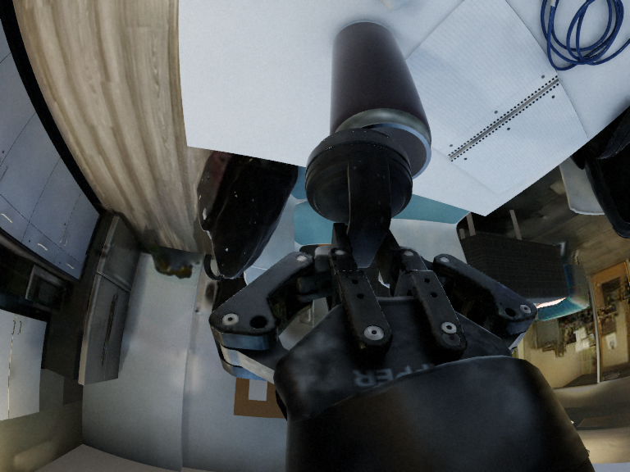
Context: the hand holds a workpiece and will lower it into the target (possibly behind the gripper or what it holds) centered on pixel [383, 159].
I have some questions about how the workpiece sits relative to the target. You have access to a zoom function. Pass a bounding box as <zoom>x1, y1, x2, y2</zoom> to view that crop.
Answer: <zoom>250, 90, 470, 310</zoom>
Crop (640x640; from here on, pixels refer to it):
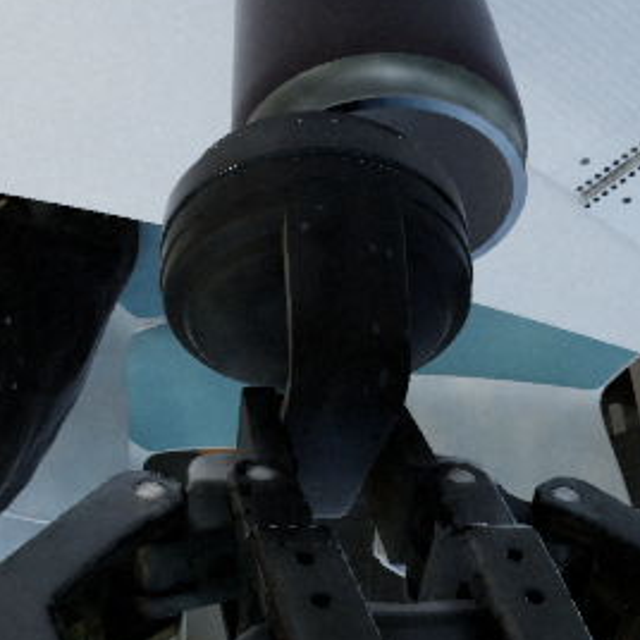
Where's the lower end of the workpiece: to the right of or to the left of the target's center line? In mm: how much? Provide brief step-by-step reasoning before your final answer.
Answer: Leading end at (313, 214), target at (387, 202)
Gap along the axis ≈ 7.1 mm
Pushed straight in, it lands at (312, 194)
Its miss has a component of 73.9 px left
Scale that way ≈ 3.71 px/mm
Offset = 73.9 / 3.71 = 19.9 mm
Final answer: left, 19.9 mm
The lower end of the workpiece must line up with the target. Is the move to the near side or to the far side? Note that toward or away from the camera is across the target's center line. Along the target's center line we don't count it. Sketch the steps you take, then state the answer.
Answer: Leading end at (313, 214), target at (387, 202)
Gap along the axis ≈ 7.1 mm
Pushed straight in, it lands at (312, 194)
Its miss has a component of 13.4 px to the near side
Scale that way ≈ 2.46 px/mm
Offset = 13.4 / 2.46 = 5.4 mm
Final answer: far side
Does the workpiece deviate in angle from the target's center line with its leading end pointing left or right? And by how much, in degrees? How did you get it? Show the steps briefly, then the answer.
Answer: Leading end at (313, 214)
50 mm back along its center line: (320, 374)
If it were straight, that would be at (319, 381)
The difference has a component of 2.0 px right
At about 4.4 px/mm, that's 2.0 / 4.4 = 0.5 mm
Its tail end leans asin(0.5 / 50) = 1° that way, so its leading end points left
Final answer: left, 1 degree
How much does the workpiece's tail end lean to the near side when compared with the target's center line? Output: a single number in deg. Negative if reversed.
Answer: 4
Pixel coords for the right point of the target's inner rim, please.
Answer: (514, 197)
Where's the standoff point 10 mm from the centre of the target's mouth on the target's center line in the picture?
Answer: (390, 230)
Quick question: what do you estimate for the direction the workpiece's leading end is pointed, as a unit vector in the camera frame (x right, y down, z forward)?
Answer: [0.06, -0.87, 0.48]
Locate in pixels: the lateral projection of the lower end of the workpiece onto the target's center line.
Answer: (389, 222)
